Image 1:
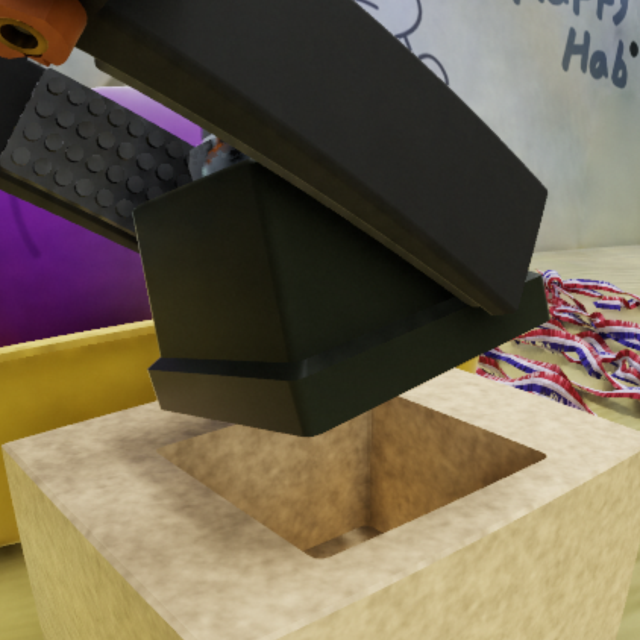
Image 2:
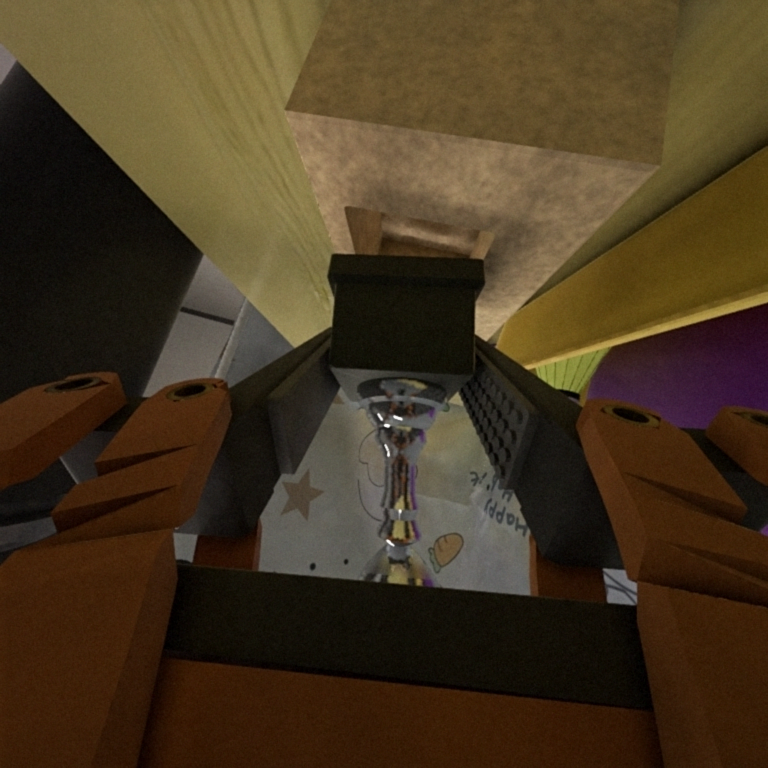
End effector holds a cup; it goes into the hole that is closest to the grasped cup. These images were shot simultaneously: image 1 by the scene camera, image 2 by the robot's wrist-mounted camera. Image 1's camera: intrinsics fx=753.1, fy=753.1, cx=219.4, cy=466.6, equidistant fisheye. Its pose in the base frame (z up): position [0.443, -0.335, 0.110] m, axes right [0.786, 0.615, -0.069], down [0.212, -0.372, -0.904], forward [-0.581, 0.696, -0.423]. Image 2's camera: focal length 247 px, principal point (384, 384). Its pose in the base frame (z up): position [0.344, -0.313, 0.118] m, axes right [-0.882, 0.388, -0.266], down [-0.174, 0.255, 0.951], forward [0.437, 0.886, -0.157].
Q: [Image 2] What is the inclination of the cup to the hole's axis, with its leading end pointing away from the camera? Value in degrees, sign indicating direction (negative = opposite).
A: 9
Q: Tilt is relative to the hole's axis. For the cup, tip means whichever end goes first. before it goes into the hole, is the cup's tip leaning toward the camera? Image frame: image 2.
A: no
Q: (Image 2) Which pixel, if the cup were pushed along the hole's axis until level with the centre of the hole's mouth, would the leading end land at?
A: (412, 272)
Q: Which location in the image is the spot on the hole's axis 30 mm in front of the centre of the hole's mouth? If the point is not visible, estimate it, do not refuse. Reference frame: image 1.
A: (348, 281)
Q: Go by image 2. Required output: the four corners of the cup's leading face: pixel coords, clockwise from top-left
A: (329, 253), (486, 258), (447, 341), (352, 336)
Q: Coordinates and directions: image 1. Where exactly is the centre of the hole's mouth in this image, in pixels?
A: (350, 452)
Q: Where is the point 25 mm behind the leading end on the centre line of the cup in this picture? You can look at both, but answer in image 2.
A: (399, 365)
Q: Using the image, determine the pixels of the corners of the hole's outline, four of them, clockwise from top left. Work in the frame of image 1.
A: (152, 449), (369, 385), (551, 455), (318, 562)
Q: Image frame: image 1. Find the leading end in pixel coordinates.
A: (350, 363)
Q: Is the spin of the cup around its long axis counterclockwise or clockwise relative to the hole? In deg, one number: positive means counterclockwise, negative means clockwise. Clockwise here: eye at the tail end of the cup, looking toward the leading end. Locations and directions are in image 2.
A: -1
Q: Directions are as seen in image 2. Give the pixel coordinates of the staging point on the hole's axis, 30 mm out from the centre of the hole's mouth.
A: (393, 339)
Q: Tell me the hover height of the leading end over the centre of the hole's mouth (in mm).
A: 16.2
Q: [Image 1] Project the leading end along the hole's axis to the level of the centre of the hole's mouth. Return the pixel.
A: (350, 452)
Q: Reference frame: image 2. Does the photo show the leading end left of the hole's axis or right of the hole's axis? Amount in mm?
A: 0.1 mm left
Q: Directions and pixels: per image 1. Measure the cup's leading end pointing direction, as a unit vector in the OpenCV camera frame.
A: [0.29, 0.91, 0.31]
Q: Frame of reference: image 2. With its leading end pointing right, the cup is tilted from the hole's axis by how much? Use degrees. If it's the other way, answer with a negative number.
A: -11
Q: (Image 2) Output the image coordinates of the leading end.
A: (402, 307)
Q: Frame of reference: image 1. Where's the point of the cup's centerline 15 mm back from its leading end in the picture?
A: (326, 276)
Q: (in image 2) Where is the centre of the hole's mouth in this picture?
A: (412, 272)
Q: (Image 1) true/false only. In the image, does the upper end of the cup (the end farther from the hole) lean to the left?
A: true
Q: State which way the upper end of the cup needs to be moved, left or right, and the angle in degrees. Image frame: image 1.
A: Right, 14 degrees
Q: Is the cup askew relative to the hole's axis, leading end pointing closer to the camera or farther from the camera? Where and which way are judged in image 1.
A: closer
